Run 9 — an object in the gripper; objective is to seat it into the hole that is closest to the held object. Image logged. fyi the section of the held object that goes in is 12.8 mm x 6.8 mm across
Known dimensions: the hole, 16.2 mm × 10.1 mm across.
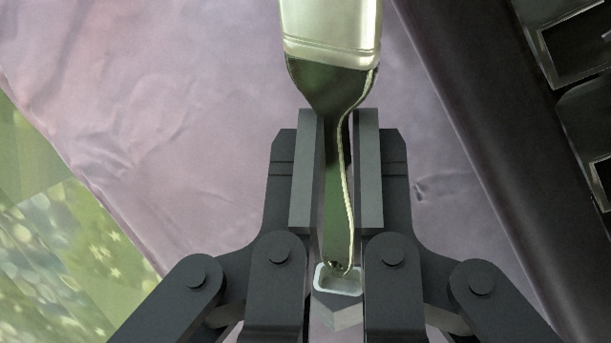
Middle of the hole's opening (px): (339, 278)
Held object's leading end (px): (339, 271)
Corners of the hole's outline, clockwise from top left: (321, 264), (361, 270), (357, 294), (316, 287)
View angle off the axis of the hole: 23°
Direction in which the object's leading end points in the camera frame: [0.07, 0.64, 0.77]
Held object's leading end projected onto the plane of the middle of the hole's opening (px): (339, 274)
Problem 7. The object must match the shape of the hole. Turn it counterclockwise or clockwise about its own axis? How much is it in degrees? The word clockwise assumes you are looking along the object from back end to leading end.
11° counterclockwise
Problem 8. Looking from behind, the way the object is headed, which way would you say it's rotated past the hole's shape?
Clockwise.
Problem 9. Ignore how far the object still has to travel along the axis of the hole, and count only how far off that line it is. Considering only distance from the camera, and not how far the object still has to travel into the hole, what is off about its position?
It is too far from the camera
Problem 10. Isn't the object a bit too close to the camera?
No
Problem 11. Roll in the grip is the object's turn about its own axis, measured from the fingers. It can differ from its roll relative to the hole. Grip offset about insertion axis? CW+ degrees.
+19°
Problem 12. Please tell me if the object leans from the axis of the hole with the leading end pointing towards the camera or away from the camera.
Towards
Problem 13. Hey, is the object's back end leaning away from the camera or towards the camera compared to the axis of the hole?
Away
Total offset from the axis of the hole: 2 mm
